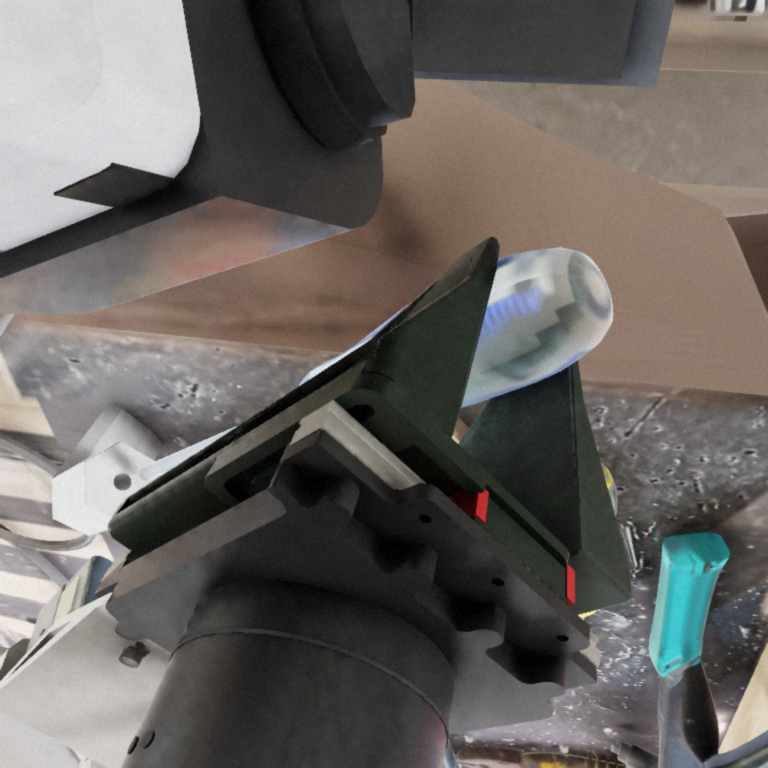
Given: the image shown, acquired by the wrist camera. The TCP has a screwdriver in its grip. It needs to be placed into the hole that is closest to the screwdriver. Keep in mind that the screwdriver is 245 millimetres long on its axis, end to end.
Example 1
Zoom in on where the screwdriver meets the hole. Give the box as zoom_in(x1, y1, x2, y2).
zoom_in(100, 430, 200, 530)
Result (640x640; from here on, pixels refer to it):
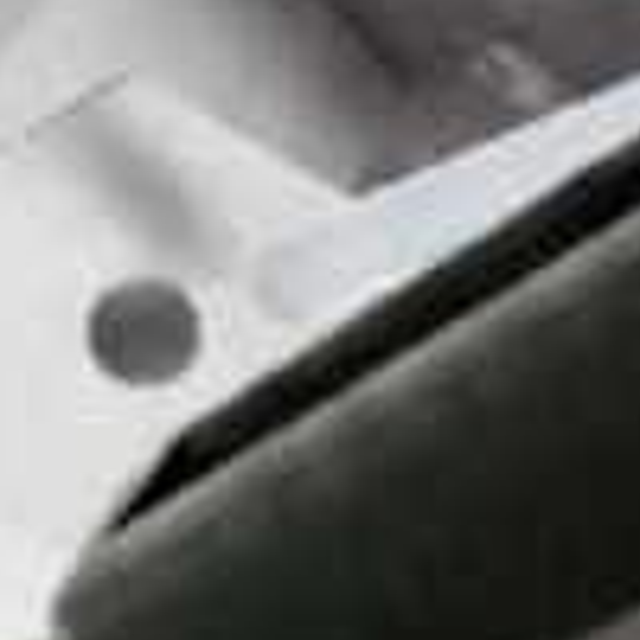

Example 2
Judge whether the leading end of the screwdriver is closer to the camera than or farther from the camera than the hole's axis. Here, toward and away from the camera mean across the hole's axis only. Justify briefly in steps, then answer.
Leading end at (284, 281), hole at (144, 332)
Gap along the axis ≈ 6.2 mm
Pushed straight in, it lands at (249, 296)
Its miss has a component of 110.7 px farther from the camera
Scale that way ≈ 12.72 px/mm
Offset = 110.7 / 12.72 = 8.7 mm
Answer: farther
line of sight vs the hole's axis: 25 deg
